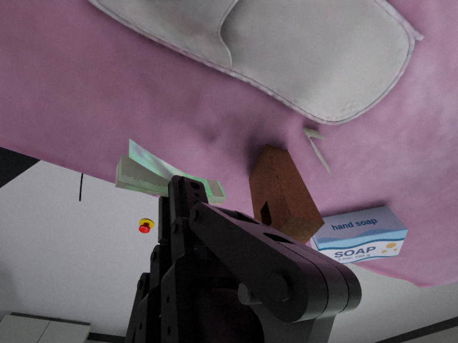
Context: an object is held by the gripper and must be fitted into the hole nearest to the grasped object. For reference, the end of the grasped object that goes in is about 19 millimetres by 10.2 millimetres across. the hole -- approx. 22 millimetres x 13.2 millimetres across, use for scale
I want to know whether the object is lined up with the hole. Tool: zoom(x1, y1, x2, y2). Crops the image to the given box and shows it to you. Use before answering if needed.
zoom(120, 110, 320, 310)
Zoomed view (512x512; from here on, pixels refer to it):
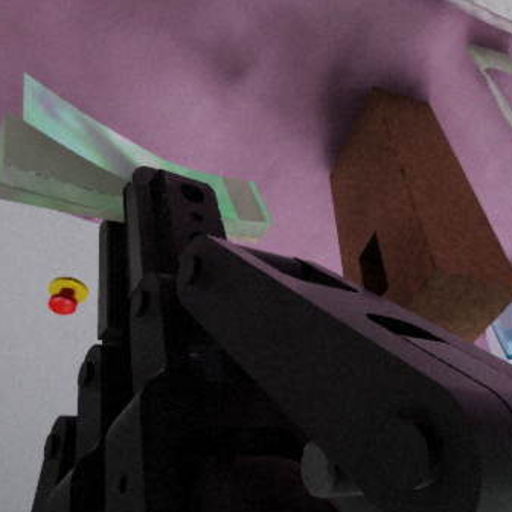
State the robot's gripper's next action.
Swing the object's rear end 27° away from the camera, pivoting on its leading end. Turn it 3° clockwise, as seen from its rear end. Shift the object 0.0098 m down in the image and 0.0178 m towards the camera. Then guide it straight in.
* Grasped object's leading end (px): [254, 211]
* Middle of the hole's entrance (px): [372, 271]
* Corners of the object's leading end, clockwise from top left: [253, 181], [273, 223], [255, 243], [238, 201]
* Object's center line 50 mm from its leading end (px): [106, 176]
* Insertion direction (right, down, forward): [0.95, 0.25, 0.19]
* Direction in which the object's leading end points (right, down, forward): [0.75, 0.25, 0.61]
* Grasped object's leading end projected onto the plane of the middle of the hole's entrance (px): [356, 236]
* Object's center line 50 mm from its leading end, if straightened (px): [98, 174]
